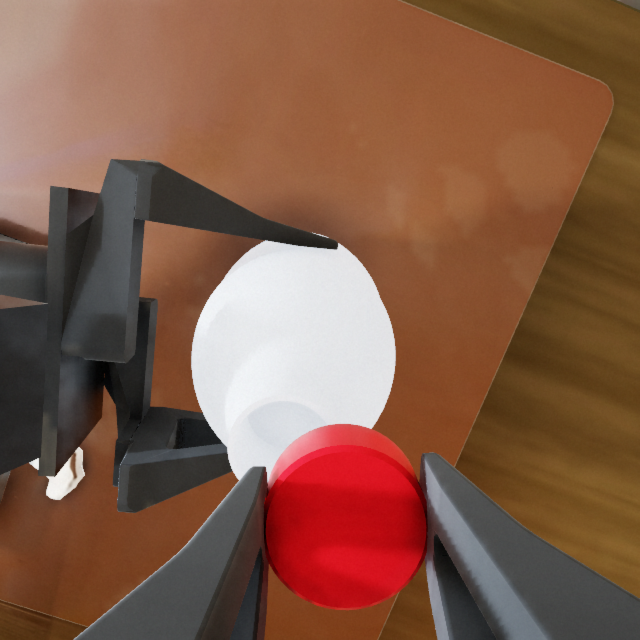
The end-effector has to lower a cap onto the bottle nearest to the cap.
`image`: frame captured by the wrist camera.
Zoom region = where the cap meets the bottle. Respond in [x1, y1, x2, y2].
[200, 300, 540, 640]
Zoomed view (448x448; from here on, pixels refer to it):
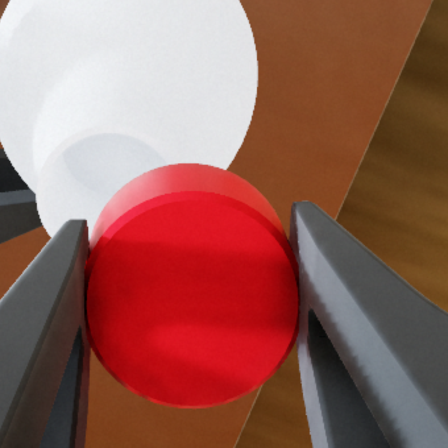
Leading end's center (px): [187, 261]
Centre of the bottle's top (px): [110, 196]
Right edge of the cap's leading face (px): [288, 260]
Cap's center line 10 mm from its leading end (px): [190, 287]
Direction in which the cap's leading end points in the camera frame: [0.00, -0.07, 1.00]
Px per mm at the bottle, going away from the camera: 5.7
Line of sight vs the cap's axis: 21°
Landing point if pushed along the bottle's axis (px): [184, 233]
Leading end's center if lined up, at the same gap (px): [107, 221]

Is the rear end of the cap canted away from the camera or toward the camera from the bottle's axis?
Toward

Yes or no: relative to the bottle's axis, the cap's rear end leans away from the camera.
No

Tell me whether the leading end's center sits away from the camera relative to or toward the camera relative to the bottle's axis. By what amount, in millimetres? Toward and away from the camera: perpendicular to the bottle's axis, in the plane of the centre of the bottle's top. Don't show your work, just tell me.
7 mm away

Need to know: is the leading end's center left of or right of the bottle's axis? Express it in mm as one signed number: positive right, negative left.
12

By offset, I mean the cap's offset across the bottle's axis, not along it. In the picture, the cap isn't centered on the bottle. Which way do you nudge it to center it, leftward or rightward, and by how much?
Leftward, 12 mm
